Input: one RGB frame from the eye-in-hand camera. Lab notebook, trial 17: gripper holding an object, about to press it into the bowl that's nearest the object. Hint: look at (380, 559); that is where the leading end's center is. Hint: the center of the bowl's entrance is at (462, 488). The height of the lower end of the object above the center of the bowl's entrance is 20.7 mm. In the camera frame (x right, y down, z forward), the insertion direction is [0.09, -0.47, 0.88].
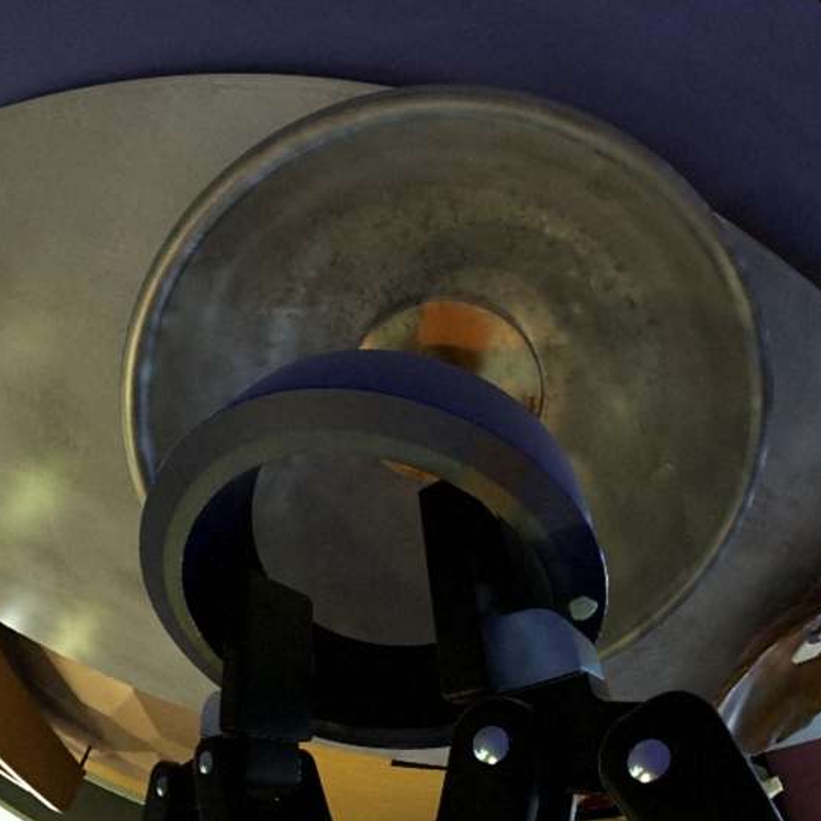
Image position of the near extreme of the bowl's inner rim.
(460, 102)
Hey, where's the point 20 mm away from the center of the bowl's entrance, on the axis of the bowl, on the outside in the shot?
(469, 533)
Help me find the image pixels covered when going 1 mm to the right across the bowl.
3.8
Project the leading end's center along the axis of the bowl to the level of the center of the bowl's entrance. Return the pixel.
(387, 511)
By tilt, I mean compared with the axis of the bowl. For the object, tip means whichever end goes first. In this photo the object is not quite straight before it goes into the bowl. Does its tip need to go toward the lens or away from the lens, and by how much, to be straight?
Toward the lens, 2°
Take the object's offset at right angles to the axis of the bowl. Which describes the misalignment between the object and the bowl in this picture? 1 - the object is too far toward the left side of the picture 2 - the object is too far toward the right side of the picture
1
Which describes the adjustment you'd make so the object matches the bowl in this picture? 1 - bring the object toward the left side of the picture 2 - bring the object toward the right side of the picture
2
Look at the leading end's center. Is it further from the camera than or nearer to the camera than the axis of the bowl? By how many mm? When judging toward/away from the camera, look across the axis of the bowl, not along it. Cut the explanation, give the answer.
Further, 7.4 mm
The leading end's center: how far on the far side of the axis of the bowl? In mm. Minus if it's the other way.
7.4
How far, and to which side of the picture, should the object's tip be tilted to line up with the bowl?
4° to the left
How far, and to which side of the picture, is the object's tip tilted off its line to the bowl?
4° to the right
